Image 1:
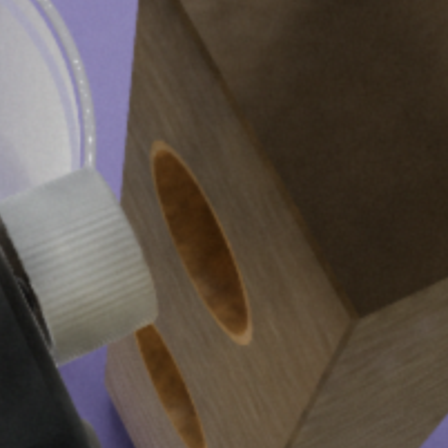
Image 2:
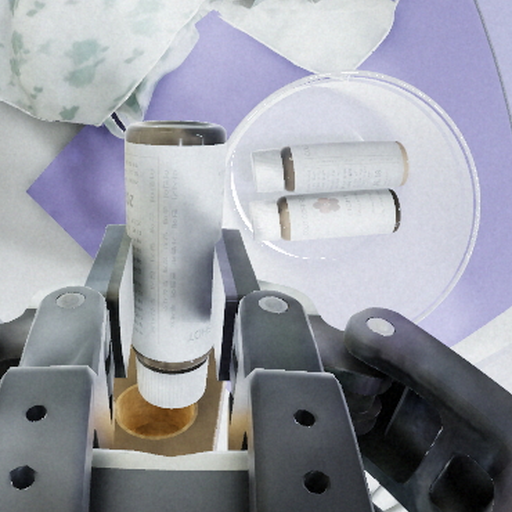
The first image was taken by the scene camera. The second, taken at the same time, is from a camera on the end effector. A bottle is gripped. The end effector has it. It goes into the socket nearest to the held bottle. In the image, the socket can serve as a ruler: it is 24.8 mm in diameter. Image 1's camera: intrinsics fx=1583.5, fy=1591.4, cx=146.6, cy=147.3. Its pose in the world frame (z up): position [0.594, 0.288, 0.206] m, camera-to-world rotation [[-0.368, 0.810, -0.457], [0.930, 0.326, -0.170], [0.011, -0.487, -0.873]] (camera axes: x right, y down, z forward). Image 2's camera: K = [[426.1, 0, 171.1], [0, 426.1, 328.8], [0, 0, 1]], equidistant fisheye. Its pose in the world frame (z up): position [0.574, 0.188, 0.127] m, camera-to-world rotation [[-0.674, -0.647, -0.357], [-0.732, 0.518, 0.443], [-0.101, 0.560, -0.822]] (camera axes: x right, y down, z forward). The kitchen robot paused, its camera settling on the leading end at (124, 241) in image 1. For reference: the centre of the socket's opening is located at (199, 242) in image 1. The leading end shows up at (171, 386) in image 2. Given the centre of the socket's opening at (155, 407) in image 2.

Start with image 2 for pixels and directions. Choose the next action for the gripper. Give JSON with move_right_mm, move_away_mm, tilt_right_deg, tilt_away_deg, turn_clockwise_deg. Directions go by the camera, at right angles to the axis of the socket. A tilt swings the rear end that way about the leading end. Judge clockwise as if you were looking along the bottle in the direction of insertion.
{"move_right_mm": -5.2, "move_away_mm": -1.3, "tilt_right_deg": -1, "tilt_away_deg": -2, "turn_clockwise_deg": 0}
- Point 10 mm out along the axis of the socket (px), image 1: (126, 275)
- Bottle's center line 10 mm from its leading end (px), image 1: (50, 274)
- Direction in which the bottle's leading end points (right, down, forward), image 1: [0.90, -0.38, 0.19]
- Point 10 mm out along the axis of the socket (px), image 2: (154, 384)
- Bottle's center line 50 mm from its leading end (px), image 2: (174, 233)
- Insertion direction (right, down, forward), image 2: [0.01, 0.83, 0.56]
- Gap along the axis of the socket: 0.0078 m
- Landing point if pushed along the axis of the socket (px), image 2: (171, 404)
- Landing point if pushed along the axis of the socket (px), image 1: (180, 217)
